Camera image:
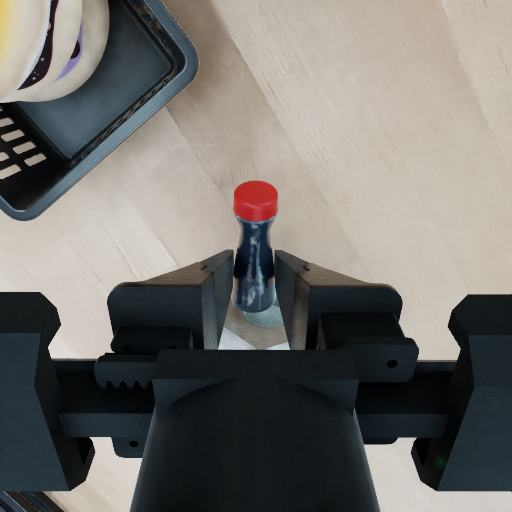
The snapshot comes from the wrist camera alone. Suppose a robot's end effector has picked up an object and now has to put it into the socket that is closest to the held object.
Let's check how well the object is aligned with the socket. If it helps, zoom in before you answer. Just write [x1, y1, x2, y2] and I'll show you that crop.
[140, 150, 340, 350]
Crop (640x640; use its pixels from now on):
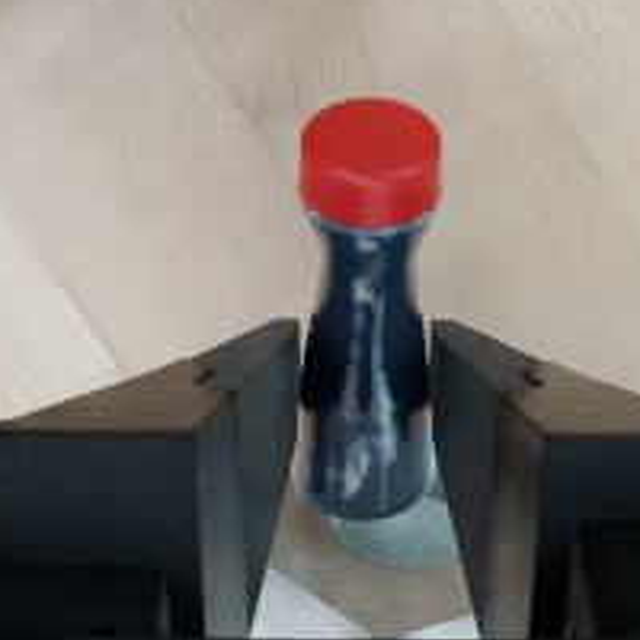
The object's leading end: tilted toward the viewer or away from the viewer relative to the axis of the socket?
away
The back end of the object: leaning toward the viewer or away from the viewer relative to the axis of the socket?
toward
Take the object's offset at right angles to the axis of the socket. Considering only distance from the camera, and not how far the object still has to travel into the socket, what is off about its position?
It is too far from the camera
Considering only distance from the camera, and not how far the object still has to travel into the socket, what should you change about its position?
Move it closer to the camera
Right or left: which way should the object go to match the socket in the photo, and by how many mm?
Right, 7.4 mm
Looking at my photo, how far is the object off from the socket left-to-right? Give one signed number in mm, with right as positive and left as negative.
-7.4 mm
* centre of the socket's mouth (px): (409, 506)
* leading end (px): (362, 467)
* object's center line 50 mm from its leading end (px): (369, 214)
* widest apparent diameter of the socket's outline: 161 px
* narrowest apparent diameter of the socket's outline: 116 px
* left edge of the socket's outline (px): (328, 505)
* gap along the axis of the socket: 5.8 mm
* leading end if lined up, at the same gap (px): (410, 480)
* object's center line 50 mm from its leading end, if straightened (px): (364, 195)
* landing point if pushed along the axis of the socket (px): (362, 494)
